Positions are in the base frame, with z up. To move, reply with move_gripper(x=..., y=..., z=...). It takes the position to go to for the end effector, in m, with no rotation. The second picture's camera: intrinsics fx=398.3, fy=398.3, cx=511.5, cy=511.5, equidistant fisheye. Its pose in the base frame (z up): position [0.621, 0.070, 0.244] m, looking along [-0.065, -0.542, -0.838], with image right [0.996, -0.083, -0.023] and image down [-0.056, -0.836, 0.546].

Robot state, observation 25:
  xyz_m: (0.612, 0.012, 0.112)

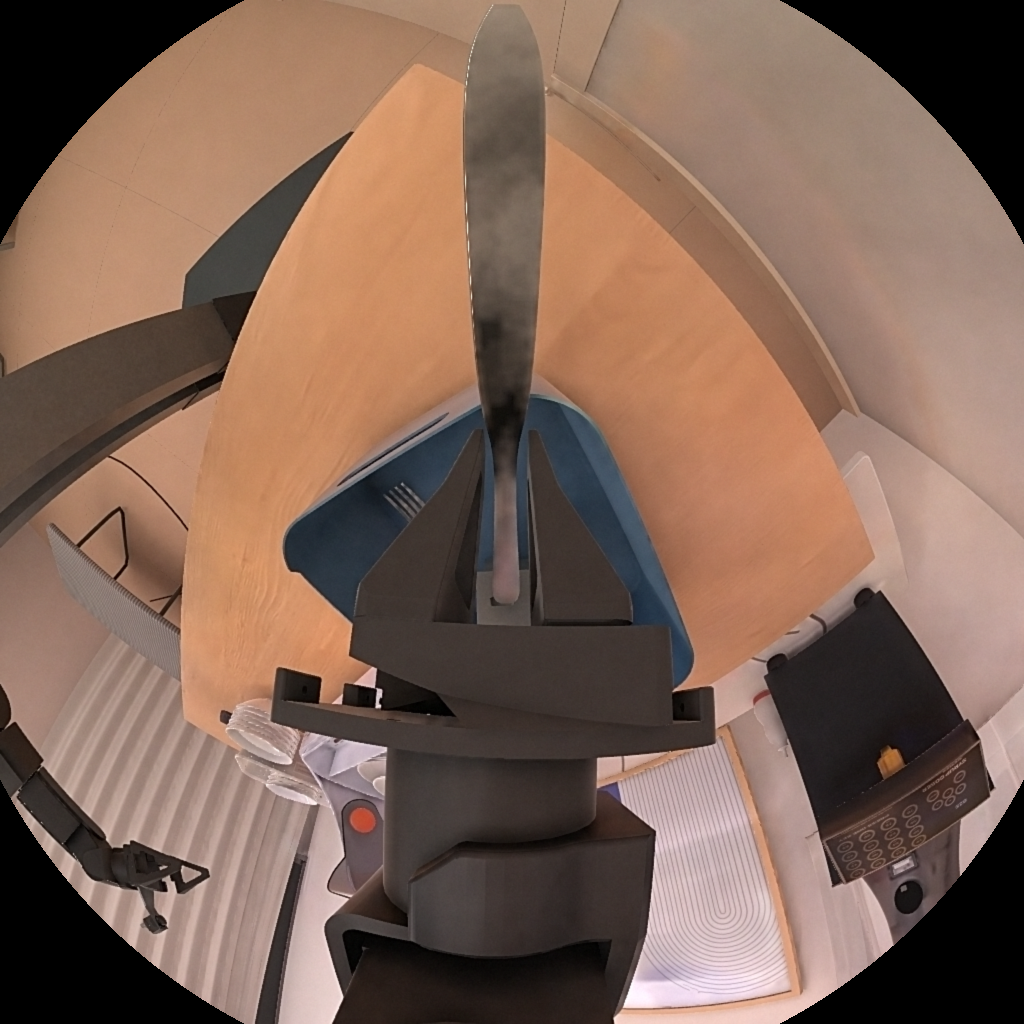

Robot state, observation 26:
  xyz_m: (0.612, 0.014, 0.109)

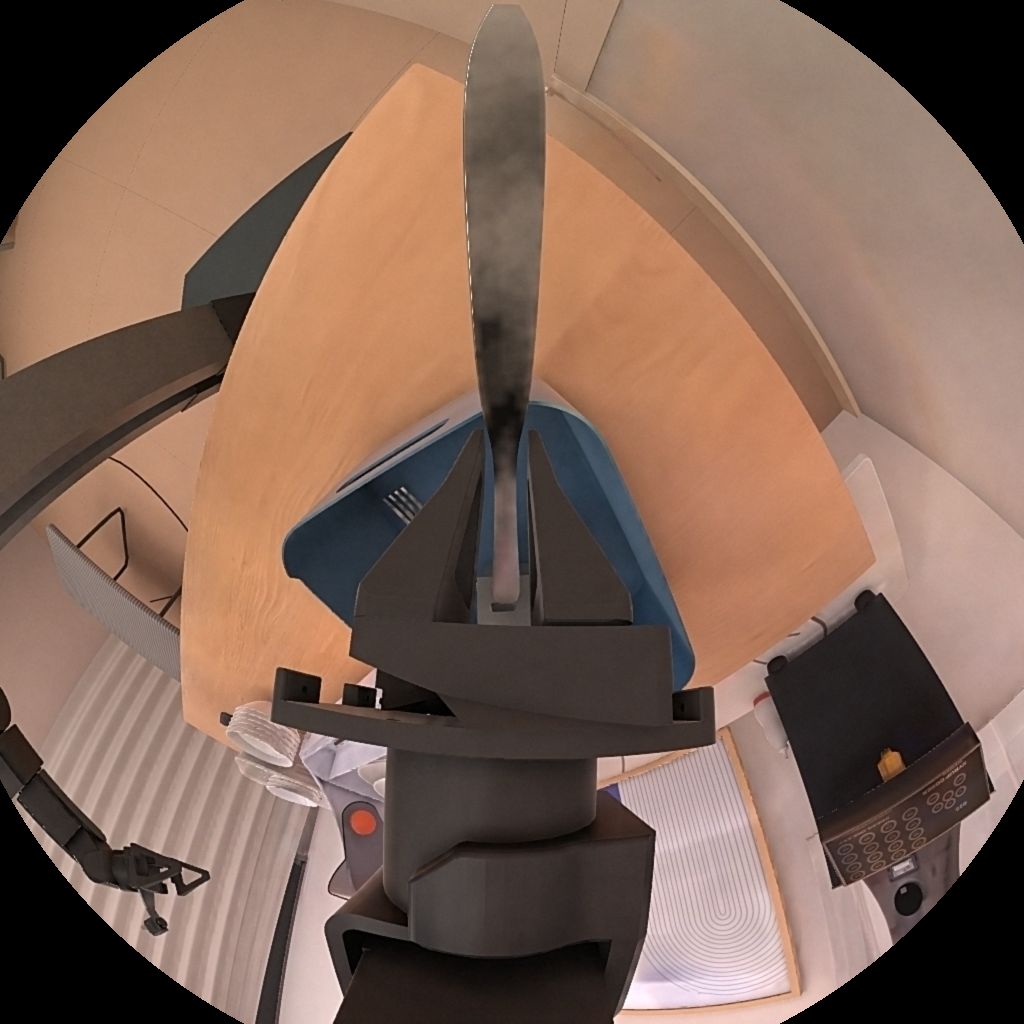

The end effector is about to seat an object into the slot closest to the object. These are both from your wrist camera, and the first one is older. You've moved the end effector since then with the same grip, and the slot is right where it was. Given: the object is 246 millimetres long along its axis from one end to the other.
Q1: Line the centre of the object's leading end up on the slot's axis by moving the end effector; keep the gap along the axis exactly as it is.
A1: move_gripper(x=0.610, y=0.015, z=0.108)
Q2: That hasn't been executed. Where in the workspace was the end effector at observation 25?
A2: (0.612, 0.012, 0.112)
